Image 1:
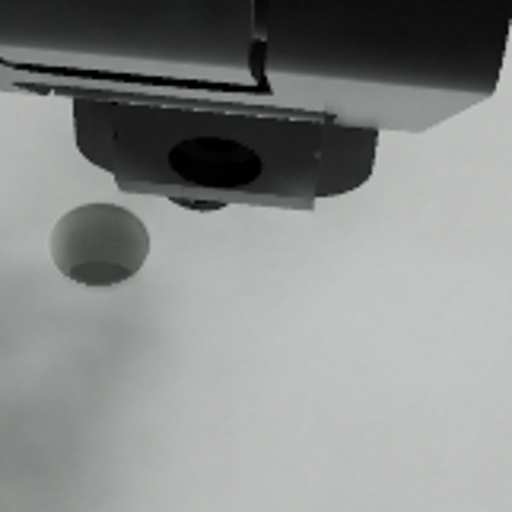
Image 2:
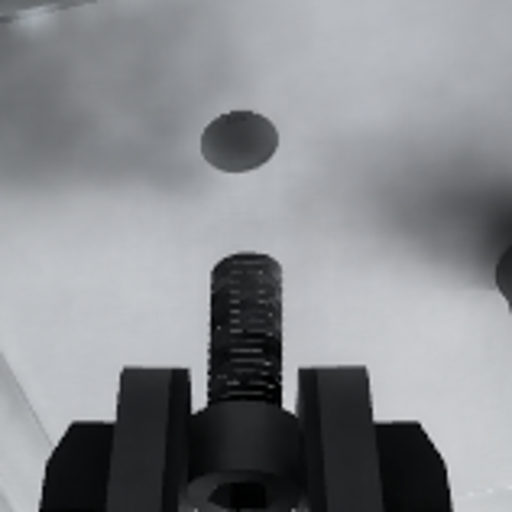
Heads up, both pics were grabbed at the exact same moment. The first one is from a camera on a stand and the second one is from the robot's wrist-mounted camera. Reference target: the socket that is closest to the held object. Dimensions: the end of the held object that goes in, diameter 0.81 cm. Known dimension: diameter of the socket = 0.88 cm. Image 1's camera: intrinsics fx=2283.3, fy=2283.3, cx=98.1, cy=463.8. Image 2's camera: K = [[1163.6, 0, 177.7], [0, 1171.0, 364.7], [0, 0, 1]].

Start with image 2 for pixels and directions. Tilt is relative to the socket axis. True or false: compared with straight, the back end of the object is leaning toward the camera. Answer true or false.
false

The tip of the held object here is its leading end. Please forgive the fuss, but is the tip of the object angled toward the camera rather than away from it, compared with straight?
Yes

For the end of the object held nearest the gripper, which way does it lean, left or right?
left

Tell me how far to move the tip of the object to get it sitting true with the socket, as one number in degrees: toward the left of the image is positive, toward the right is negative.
6.6°

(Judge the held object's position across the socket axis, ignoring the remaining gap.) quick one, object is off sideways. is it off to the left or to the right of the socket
to the left

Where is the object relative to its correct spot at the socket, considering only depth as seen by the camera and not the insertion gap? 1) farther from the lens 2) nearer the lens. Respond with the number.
1

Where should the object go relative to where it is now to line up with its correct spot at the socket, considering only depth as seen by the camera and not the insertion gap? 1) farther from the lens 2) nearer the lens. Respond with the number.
2
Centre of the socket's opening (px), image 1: (98, 243)
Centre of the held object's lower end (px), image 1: (200, 172)
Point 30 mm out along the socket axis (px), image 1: (98, 19)
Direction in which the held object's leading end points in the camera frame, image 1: [-0.11, 0.39, 0.91]
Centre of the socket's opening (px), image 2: (238, 143)
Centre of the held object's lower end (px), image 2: (246, 272)
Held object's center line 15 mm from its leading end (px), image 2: (244, 385)
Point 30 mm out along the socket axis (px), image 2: (265, 343)
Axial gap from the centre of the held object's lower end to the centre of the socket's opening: 12.2 mm
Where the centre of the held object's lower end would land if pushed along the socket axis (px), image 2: (237, 198)
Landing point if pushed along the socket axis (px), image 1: (195, 256)
